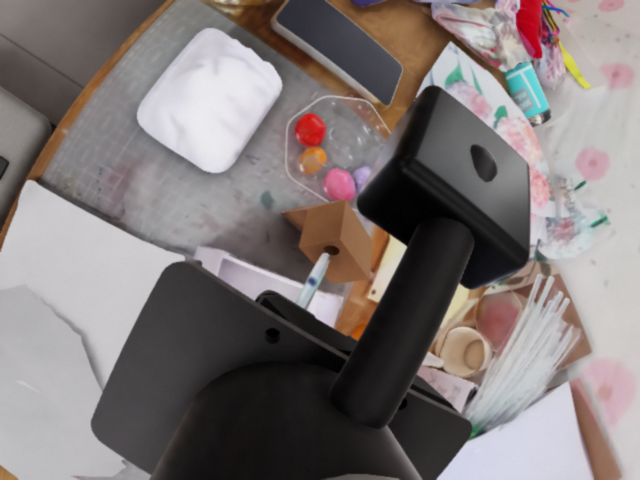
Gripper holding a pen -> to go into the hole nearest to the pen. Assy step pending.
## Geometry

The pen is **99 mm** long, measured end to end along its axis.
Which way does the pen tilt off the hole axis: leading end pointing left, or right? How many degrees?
right, 13°

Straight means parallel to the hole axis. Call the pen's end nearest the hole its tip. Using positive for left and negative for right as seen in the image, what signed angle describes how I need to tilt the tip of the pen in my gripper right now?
13°

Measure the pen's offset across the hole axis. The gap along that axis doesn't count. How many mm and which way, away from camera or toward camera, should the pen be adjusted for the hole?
3.6 mm toward the camera.
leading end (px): (327, 255)
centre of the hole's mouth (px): (331, 250)
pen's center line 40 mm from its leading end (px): (302, 302)
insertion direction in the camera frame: [0.16, -0.78, 0.60]
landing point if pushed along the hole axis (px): (327, 252)
